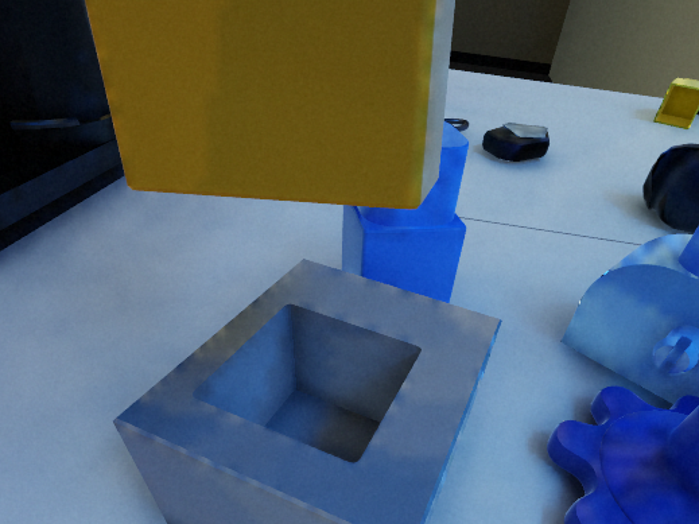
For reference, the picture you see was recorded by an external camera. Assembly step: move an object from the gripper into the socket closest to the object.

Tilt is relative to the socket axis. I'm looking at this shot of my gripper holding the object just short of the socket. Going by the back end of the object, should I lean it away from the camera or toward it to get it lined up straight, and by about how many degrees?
Toward the camera, 15°
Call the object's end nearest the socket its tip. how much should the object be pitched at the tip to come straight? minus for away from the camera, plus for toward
-15°
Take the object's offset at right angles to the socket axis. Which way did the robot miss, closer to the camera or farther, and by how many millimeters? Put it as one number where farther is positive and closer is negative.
-1.9 mm
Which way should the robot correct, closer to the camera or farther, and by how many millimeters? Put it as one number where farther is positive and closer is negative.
+1.9 mm
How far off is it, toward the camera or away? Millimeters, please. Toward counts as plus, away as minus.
+1.9 mm
